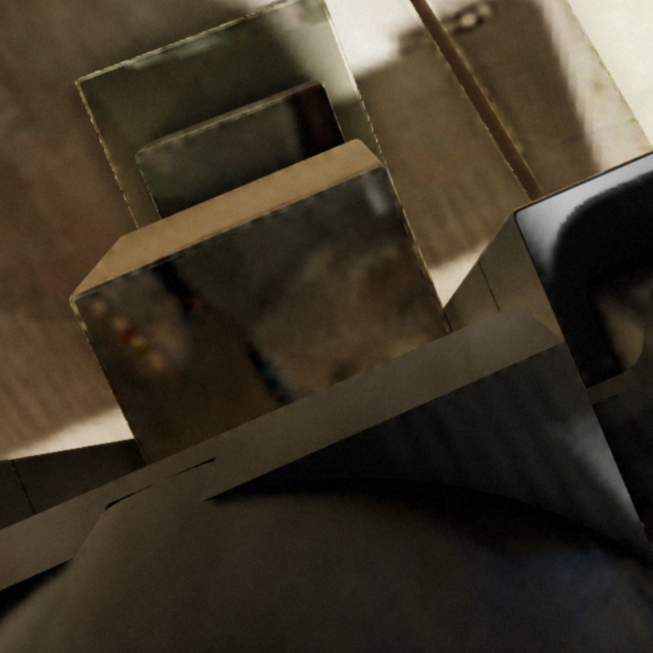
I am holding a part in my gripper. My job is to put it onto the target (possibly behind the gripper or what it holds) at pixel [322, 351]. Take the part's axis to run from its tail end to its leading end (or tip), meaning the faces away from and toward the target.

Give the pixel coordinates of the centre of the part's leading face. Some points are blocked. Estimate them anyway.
(316, 363)

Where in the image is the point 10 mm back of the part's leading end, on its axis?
(318, 383)

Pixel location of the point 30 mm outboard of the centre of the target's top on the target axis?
(333, 416)

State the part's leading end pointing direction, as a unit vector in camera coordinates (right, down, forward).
[-0.11, -0.10, 0.99]

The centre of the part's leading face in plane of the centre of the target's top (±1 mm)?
no

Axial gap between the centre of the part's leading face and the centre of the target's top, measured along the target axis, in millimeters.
11 mm

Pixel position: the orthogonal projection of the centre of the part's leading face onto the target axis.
(326, 373)

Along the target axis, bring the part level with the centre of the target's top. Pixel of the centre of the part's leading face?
(313, 341)

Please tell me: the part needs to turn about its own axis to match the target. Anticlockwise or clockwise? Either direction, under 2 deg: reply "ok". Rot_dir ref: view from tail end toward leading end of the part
ok

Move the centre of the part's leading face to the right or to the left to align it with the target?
right

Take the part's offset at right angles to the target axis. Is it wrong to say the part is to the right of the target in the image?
Yes

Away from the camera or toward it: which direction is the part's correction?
Away from the camera.

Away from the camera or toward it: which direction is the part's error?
Toward the camera.
